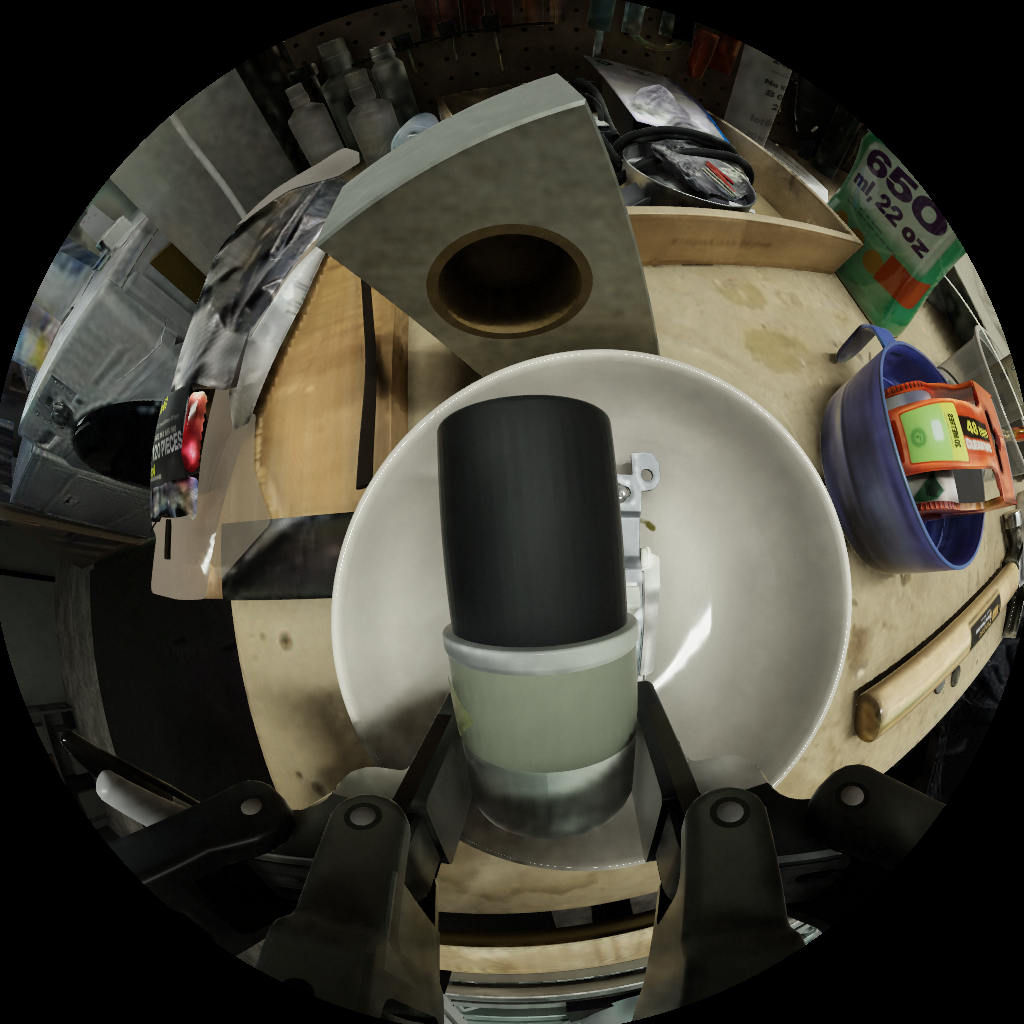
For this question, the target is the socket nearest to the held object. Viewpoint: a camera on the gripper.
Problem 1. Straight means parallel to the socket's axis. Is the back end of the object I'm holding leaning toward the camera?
No.
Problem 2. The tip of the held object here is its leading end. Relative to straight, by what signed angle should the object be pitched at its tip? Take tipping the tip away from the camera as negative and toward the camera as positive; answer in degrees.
-8°
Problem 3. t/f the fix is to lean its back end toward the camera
true
